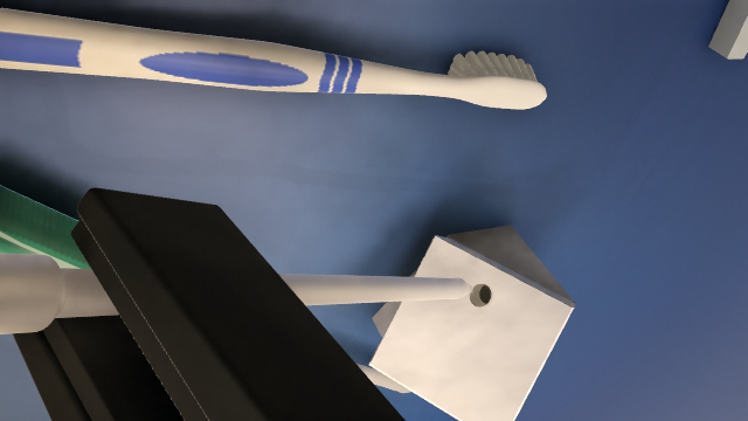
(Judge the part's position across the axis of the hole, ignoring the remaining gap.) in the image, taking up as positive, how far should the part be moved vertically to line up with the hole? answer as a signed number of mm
-2.3 mm

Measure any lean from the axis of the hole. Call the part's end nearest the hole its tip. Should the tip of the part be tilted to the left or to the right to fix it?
The tip should be tilted to the left.

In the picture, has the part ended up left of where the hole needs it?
Yes

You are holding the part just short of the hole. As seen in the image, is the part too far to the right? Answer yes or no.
No
